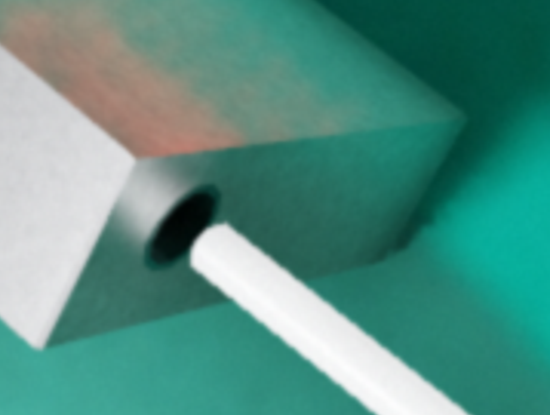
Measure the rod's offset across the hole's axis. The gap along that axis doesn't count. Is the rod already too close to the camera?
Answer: No

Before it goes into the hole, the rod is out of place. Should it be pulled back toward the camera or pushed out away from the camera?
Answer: Pulled back
